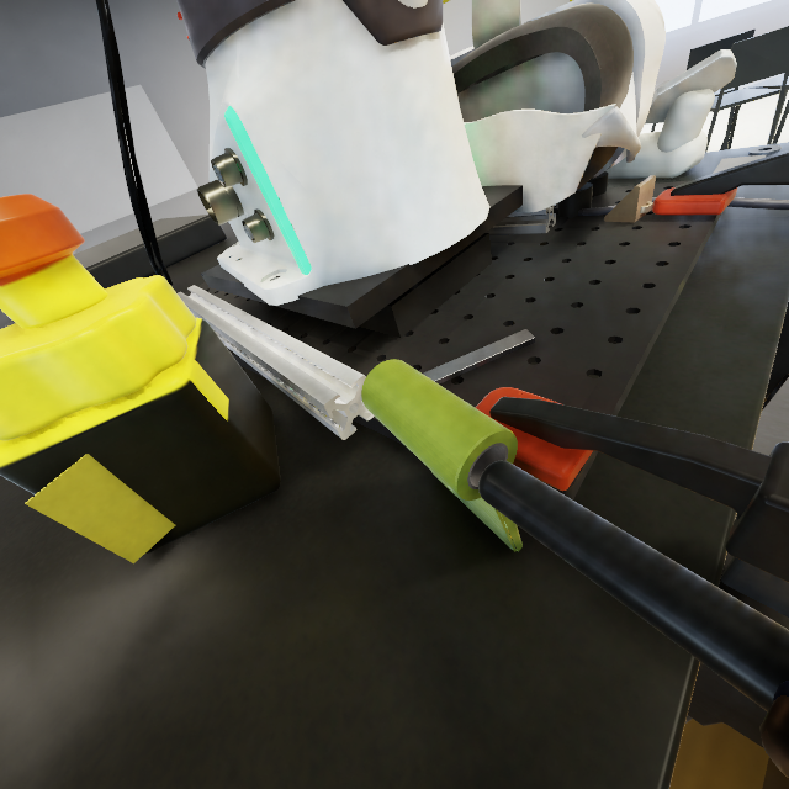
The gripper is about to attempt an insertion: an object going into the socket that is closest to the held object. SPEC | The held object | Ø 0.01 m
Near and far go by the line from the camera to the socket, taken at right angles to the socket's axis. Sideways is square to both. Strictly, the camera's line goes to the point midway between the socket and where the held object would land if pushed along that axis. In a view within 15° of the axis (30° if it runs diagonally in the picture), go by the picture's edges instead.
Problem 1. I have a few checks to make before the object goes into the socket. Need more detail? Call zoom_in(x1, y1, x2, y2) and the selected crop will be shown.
zoom_in(400, 440, 650, 690)
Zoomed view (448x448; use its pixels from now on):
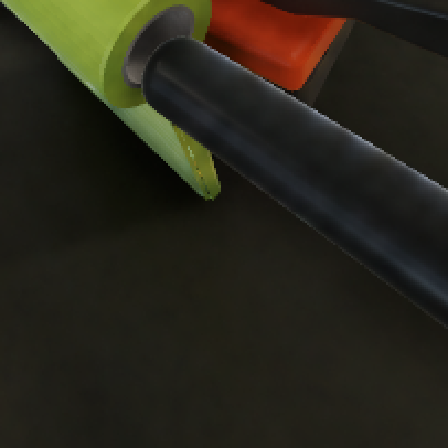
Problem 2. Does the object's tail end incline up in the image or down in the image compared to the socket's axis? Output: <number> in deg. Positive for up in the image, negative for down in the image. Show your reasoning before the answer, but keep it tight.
Leading end at (158, 63)
30 mm back along its center line: (417, 237)
If it were straight, that would be at (401, 261)
The difference has a component of 28.5 px up in the image
At about 11.13 px/mm, that's 28.5 / 11.13 = 2.6 mm
Its tail end leans asin(2.6 / 30) = 5° that way, so its leading end points down in the image
Answer: 5
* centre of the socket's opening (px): (159, 47)
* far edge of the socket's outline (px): (175, 60)
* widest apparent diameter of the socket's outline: 87 px
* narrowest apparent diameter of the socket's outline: 43 px
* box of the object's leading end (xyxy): [133, 30, 183, 95]
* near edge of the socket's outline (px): (141, 33)
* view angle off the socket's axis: 62°
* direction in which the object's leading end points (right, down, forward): [-0.58, -0.35, 0.74]
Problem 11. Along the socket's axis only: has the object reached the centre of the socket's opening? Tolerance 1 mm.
yes
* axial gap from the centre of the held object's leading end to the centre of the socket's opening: 0.5 mm
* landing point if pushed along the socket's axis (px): (155, 60)
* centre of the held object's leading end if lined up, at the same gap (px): (162, 50)
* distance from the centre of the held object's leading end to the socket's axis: 2.1 mm
